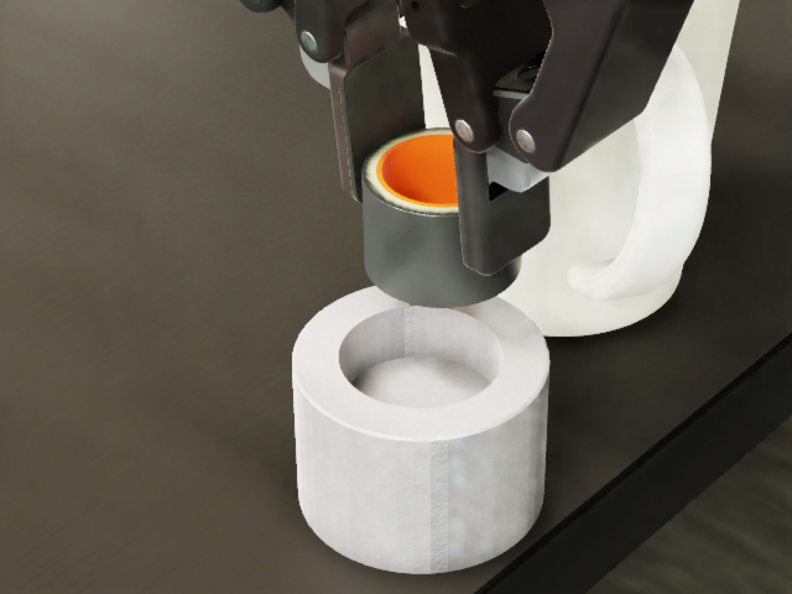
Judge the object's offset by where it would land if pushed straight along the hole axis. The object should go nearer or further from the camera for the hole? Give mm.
Nearer, 19 mm.
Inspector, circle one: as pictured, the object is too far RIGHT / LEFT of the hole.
Right
